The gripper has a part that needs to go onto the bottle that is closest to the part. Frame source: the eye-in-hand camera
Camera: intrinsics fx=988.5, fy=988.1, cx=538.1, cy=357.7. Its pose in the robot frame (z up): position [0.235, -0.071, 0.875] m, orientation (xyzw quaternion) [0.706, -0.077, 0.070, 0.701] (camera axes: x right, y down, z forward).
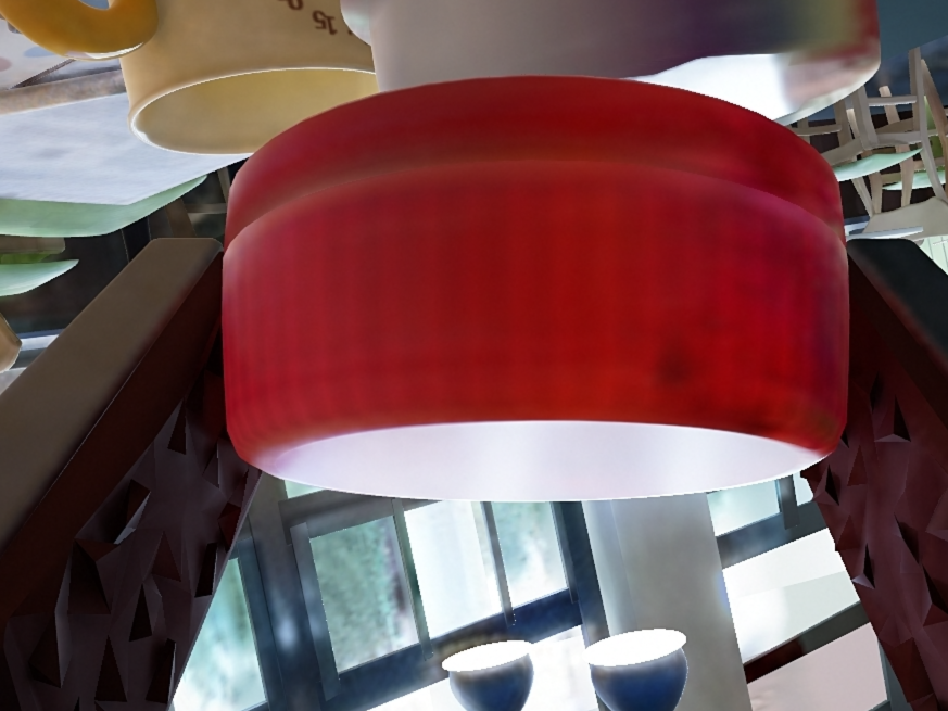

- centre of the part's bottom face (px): [534, 227]
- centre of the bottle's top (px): [637, 129]
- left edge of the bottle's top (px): [406, 182]
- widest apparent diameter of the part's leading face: 609 px
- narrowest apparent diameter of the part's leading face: 243 px
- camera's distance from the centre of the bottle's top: 7.7 cm
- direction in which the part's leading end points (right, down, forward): [-0.01, -0.97, 0.25]
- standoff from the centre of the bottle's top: 6.3 mm
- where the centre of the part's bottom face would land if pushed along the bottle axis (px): [516, 139]
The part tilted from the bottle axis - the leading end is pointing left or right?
right
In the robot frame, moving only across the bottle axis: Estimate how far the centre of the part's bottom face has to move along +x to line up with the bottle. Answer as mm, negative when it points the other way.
9.1
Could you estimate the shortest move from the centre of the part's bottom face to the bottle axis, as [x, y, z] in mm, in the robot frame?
[9.1, -5.3, 0.0]
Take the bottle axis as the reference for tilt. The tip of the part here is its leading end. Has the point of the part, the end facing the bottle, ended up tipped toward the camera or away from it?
Away from it
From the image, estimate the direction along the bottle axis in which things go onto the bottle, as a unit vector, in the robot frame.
[0.00, 0.00, -1.00]
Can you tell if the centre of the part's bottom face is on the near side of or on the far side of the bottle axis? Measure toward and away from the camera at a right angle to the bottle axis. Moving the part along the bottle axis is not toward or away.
near side
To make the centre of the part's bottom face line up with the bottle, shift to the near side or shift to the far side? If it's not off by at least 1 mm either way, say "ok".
far side
